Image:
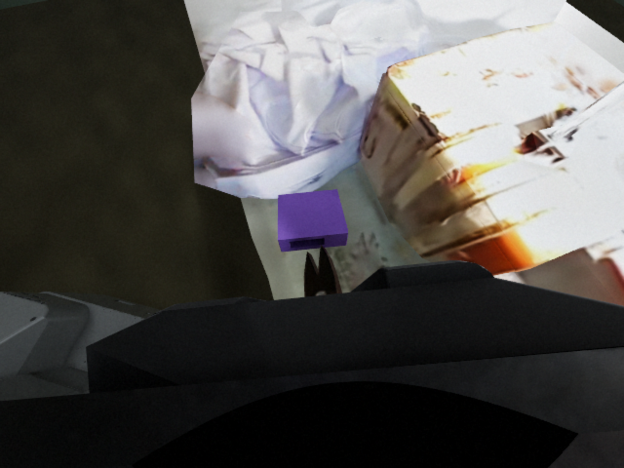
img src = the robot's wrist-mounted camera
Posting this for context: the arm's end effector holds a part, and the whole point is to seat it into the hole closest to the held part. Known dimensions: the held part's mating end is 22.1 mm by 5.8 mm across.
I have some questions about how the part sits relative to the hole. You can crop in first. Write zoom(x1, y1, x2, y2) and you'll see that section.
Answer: zoom(270, 200, 370, 300)
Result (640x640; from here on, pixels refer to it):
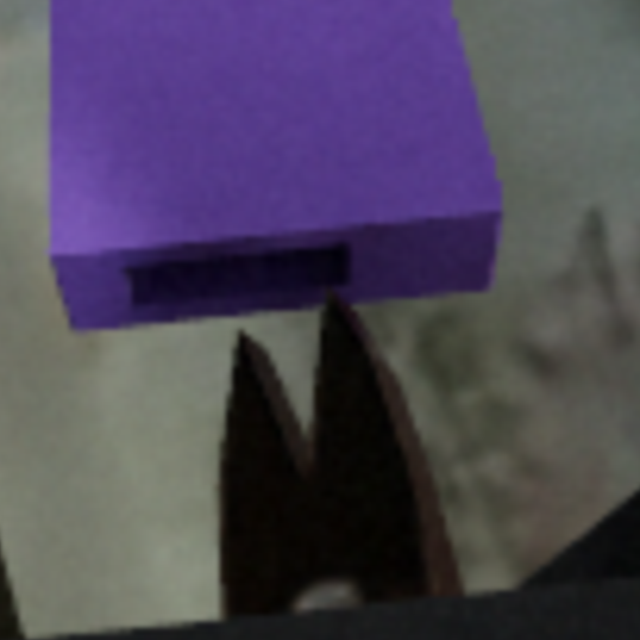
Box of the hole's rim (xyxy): [121, 243, 350, 307]
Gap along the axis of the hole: 3.7 mm
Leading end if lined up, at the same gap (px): [241, 304]
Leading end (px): [296, 316]
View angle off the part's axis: 56°
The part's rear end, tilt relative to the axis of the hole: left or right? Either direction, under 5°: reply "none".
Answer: none
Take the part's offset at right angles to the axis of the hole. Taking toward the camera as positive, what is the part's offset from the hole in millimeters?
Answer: -3.4 mm
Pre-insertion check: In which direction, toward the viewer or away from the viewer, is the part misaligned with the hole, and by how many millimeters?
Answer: Away from the viewer, 3.4 mm
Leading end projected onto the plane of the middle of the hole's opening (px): [292, 288]
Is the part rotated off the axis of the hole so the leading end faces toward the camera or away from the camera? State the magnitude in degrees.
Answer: 0°
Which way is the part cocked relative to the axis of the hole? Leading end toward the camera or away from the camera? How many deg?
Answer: 0°
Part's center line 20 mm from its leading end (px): [320, 485]
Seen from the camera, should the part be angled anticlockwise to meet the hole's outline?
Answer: No
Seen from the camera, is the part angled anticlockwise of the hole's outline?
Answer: Yes
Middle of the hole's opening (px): [238, 275]
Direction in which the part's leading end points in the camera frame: [-0.10, -0.78, 0.62]
